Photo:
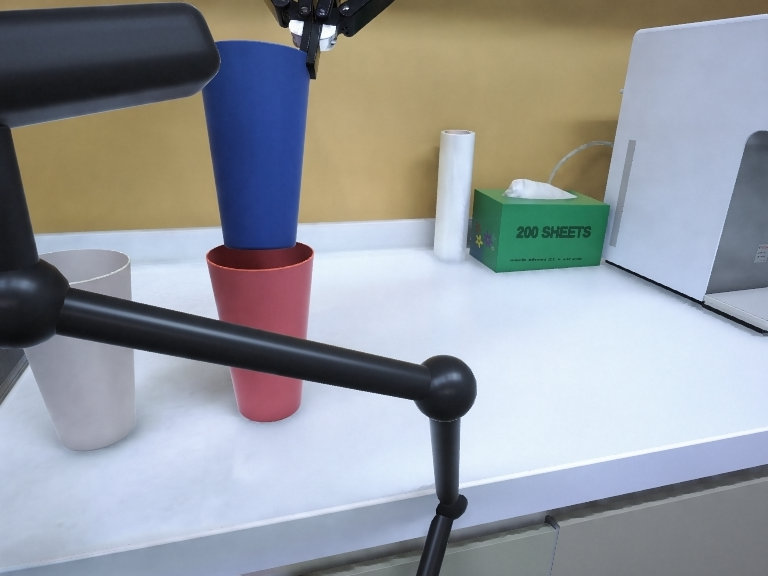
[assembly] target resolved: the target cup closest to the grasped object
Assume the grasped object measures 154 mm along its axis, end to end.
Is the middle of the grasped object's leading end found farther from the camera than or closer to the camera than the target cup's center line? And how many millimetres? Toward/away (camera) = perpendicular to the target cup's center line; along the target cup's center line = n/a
Unclear from this view: probably between 10.0 mm closer and 3.0 mm farther. I'd look again from closer, or from another side.
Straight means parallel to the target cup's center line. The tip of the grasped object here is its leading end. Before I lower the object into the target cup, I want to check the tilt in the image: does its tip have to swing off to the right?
Yes
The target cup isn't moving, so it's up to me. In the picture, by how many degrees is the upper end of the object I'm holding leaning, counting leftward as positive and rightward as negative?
-2°
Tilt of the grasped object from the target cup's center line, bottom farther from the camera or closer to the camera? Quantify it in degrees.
11 degrees closer
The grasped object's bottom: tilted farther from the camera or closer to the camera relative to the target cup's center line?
closer
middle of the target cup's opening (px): (261, 253)
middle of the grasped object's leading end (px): (260, 246)
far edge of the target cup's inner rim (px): (260, 239)
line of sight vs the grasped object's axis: 85 degrees
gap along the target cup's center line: 5.8 mm
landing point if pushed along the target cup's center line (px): (261, 253)
